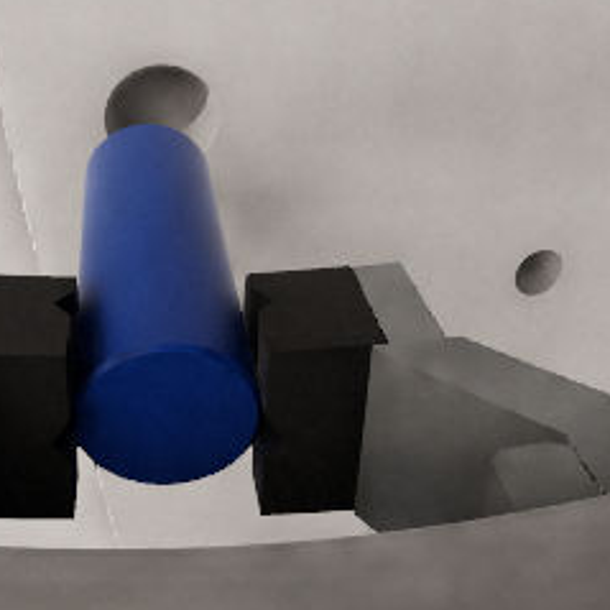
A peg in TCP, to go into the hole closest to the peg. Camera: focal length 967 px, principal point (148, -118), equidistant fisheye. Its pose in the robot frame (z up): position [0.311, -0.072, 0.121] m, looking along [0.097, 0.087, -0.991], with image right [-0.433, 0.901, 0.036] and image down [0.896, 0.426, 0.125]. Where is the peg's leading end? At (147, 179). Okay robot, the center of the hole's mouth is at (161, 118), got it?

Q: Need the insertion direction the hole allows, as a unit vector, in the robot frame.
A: [0.00, 0.00, -1.00]

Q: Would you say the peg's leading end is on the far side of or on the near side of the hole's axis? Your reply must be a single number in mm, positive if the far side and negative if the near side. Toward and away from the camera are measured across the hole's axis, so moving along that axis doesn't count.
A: 0.0

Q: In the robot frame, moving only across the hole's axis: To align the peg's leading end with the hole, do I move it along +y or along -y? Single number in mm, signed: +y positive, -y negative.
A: 2.5

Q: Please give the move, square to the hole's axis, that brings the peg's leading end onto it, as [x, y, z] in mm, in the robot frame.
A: [-1.6, 2.5, 0.0]

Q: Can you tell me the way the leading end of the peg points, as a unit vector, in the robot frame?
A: [-0.01, 0.00, -1.00]

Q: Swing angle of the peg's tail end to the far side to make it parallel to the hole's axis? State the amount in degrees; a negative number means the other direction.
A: -1

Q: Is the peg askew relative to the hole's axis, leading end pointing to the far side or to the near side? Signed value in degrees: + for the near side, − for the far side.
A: 1
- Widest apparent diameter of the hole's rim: 113 px
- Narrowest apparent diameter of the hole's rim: 104 px
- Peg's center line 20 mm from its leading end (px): (153, 256)
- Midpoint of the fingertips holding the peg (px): (161, 330)
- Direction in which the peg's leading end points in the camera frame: [-0.04, -0.13, 0.99]
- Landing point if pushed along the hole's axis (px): (142, 121)
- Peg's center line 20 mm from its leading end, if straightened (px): (153, 254)
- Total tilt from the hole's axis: 1°
